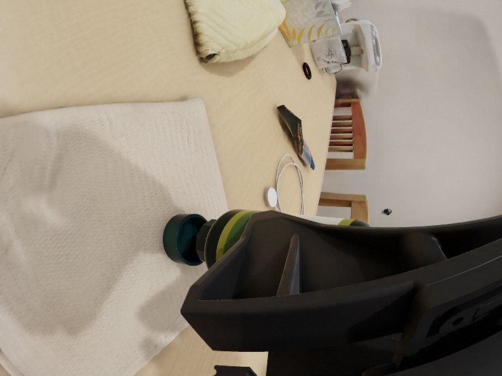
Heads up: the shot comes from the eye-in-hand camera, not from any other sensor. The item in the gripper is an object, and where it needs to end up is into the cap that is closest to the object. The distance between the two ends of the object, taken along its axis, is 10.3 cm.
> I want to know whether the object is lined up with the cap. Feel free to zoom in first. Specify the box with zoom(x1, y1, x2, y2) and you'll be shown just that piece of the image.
zoom(140, 200, 240, 300)
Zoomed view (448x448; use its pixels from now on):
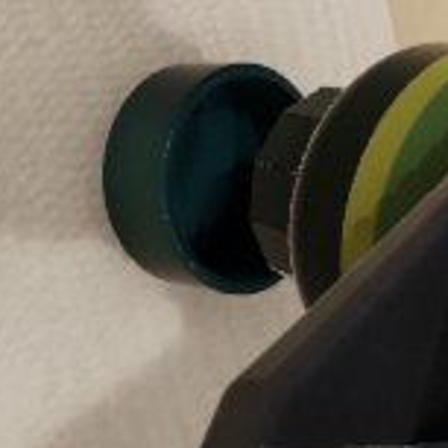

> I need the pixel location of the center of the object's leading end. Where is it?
(334, 188)

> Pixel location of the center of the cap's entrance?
(250, 179)

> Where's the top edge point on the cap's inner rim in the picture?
(259, 75)

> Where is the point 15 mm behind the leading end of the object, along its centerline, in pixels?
(401, 206)

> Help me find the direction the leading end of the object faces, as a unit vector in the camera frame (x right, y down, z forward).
[-0.76, -0.02, 0.65]

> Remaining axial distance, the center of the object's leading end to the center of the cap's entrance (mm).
16 mm

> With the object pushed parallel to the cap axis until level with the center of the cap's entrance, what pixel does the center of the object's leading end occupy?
(259, 182)

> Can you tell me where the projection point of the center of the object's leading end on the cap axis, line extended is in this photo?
(325, 186)

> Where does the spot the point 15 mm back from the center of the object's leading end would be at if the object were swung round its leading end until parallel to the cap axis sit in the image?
(411, 194)

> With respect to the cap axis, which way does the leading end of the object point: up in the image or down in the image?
Up

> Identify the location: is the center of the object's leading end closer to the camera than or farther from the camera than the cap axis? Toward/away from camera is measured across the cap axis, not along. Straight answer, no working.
Farther

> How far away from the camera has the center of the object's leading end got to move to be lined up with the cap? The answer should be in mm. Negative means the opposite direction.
-2

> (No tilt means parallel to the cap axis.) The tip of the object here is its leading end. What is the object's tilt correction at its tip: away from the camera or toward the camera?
The tip needs 7.6° toward the camera.

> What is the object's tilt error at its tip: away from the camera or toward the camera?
The tip is off by 7.6° away from the camera.
